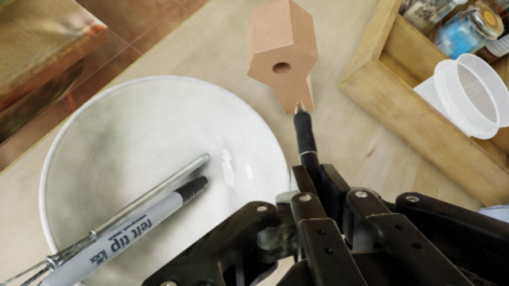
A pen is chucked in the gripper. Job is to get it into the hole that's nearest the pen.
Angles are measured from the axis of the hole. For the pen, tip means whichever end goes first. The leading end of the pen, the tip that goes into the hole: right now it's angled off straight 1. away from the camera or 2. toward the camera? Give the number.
1
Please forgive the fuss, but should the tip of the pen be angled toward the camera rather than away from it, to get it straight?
Yes
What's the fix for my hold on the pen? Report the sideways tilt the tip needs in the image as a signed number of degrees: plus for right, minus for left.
2°
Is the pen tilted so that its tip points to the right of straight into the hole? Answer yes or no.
no
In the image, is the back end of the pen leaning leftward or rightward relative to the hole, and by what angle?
Rightward, 2°
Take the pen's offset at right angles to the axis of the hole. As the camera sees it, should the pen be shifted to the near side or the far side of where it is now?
the far side
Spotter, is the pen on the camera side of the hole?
Yes
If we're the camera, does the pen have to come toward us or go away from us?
away from us
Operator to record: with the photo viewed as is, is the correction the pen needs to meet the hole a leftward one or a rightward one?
Leftward
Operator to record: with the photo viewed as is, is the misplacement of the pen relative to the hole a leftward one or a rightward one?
Rightward
